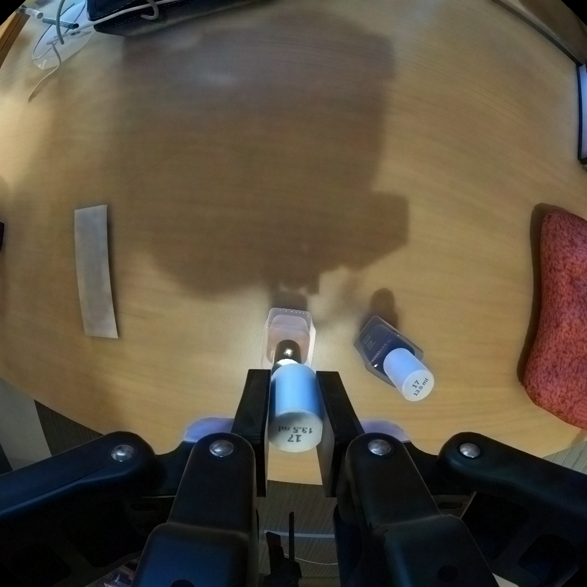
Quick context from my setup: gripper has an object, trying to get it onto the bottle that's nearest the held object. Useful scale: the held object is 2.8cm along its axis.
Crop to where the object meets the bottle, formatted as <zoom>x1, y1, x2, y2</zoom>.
<zoom>220, 310, 380, 470</zoom>
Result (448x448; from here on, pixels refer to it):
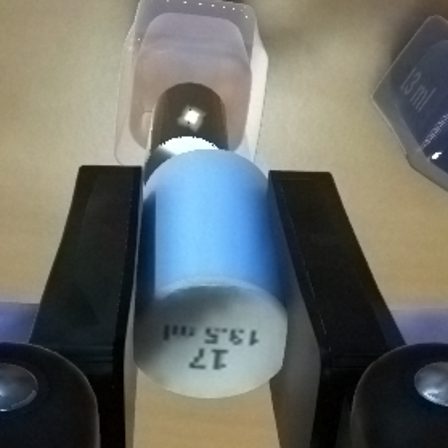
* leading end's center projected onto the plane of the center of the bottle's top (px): (207, 163)
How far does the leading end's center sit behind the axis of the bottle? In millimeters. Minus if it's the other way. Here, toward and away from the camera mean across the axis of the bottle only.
-2.5
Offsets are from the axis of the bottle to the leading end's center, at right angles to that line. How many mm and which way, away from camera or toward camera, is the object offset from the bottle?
2.5 mm toward the camera.
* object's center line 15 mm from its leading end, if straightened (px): (208, 267)
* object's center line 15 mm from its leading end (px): (209, 272)
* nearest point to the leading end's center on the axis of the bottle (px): (185, 222)
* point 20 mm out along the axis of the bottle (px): (184, 247)
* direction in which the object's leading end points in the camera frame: [-0.01, -0.21, 0.98]
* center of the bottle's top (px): (187, 178)
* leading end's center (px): (207, 206)
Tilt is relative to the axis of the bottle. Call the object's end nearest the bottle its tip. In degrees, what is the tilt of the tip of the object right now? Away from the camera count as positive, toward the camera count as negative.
-3°
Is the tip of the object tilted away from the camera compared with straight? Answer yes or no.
no
